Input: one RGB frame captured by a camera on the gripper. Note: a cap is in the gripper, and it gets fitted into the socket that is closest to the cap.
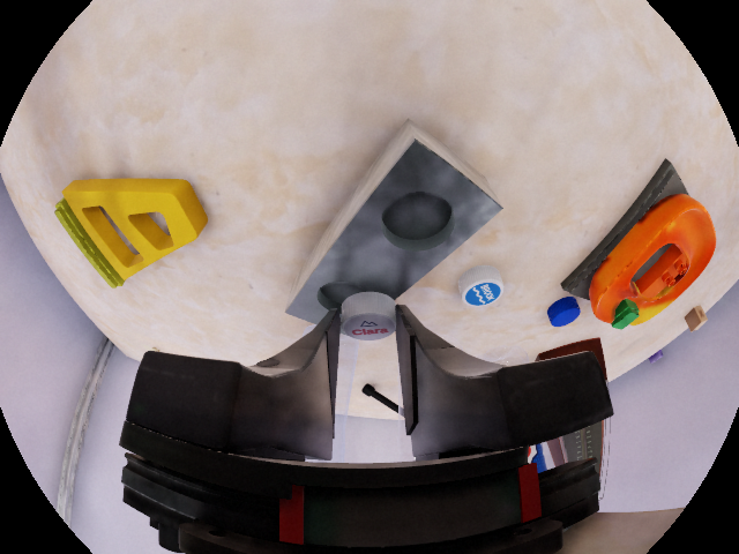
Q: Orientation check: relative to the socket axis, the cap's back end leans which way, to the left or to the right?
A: Right
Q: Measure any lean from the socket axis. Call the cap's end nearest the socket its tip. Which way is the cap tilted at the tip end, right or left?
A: Left
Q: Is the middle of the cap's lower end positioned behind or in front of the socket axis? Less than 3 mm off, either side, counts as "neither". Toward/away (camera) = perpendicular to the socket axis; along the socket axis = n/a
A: neither
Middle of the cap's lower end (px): [369, 308]
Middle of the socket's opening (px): [344, 299]
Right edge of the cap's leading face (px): [395, 309]
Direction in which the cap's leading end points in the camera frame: [-0.02, -0.75, 0.66]
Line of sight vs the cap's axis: 56°
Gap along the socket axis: 4.1 mm
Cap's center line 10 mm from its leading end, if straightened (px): [368, 323]
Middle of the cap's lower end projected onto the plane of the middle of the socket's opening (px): [369, 302]
